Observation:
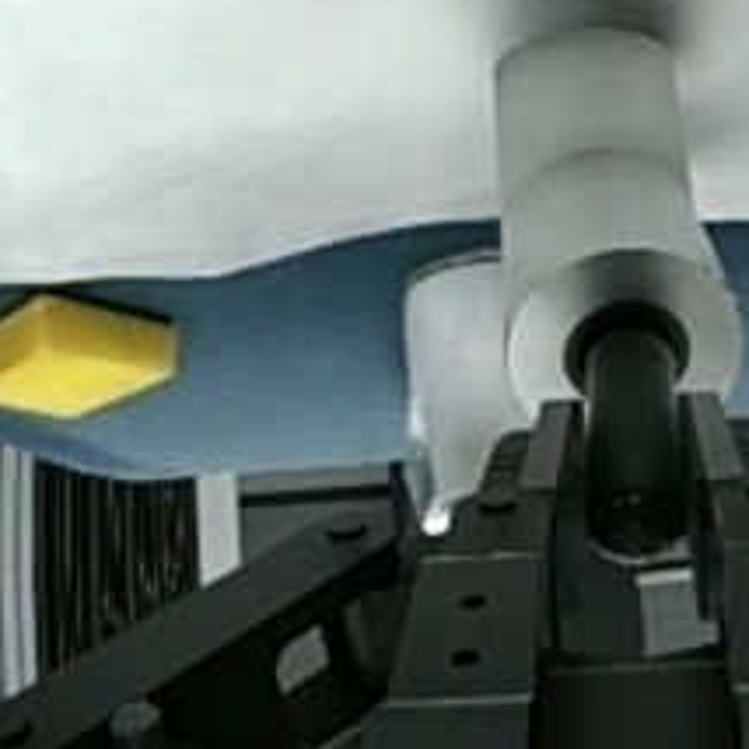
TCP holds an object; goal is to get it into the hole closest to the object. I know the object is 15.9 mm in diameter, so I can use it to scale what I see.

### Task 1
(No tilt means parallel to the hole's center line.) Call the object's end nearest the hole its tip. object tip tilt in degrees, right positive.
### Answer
6
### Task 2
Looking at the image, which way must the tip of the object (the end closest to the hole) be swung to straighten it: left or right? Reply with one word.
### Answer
left
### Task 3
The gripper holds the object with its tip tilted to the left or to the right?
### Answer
The tip is tilted to the right.
